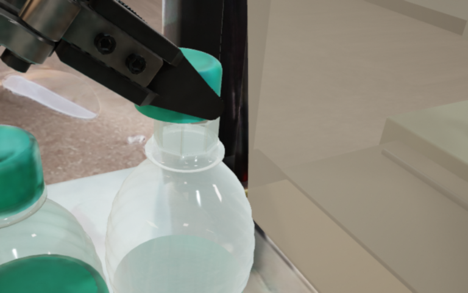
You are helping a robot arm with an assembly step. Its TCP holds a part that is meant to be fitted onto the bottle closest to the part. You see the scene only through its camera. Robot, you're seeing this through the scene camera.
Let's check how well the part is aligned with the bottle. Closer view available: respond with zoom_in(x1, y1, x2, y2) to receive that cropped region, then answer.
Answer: zoom_in(70, 20, 240, 190)
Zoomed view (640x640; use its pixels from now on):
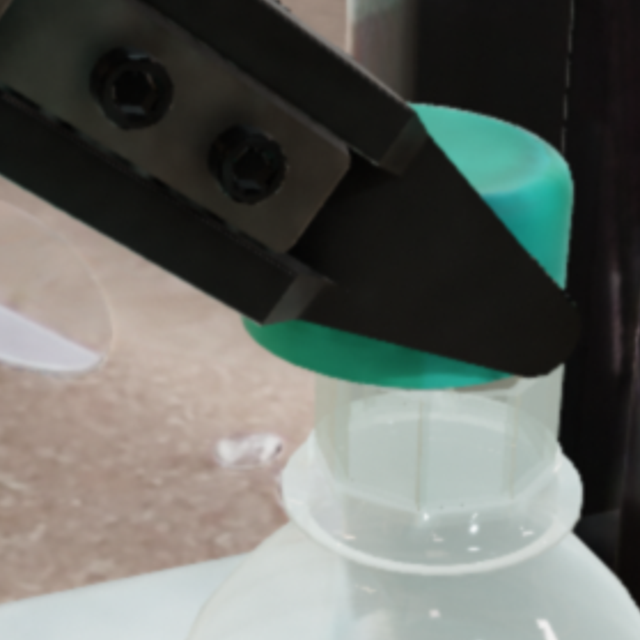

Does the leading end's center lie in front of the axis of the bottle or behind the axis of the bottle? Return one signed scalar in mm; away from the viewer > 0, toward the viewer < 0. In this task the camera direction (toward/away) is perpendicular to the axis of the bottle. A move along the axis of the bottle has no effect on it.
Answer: -6.3

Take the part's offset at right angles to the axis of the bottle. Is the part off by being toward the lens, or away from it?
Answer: Toward the lens, 6.3 mm.

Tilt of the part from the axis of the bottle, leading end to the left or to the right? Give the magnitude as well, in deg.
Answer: 2 degrees left

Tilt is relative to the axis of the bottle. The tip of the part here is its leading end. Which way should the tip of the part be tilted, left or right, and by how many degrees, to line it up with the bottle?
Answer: Right, 2 degrees

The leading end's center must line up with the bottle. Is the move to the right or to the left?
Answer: Right

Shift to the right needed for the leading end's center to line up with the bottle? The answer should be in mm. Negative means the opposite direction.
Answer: 3.9
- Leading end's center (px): (401, 321)
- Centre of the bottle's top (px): (439, 346)
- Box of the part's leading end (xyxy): [240, 260, 557, 391]
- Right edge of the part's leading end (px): (557, 333)
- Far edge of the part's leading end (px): (404, 261)
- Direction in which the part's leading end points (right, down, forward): [-0.12, 0.87, 0.48]
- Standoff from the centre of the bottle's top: 5.5 mm
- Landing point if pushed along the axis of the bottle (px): (399, 371)
